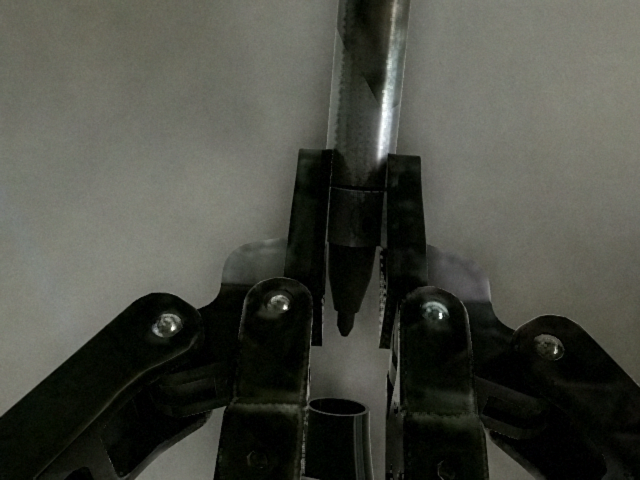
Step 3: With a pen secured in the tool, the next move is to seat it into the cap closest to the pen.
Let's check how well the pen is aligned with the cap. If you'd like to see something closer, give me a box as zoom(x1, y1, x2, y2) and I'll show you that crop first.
zoom(260, 250, 490, 480)
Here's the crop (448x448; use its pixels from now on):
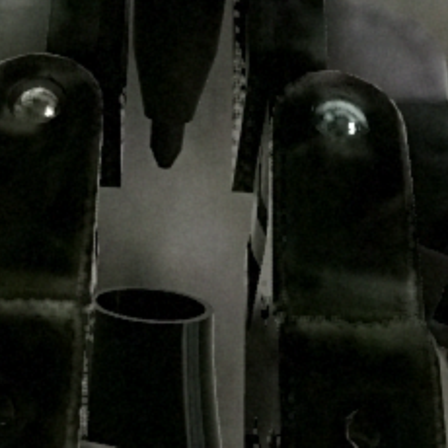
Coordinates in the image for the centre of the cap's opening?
(150, 304)
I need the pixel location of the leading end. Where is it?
(164, 168)
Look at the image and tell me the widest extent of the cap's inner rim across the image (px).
110
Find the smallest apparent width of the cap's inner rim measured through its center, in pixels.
30
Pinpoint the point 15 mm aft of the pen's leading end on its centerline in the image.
(174, 49)
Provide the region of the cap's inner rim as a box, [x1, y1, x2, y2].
[95, 289, 205, 321]
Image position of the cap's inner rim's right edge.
(205, 309)
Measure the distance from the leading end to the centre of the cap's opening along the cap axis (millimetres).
17.5
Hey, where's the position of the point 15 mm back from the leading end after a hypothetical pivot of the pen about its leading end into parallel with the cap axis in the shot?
(174, 45)
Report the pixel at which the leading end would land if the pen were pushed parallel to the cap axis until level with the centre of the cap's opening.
(152, 311)
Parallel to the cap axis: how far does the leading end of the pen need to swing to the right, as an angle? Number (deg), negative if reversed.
0.3
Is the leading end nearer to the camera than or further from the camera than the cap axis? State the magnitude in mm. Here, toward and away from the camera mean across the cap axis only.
2.9 mm nearer
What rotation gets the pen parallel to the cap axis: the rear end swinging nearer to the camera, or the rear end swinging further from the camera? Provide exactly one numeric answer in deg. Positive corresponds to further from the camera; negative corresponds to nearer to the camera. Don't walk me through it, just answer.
11.1
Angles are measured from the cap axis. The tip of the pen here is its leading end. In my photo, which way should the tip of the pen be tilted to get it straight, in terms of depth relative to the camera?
Toward the camera
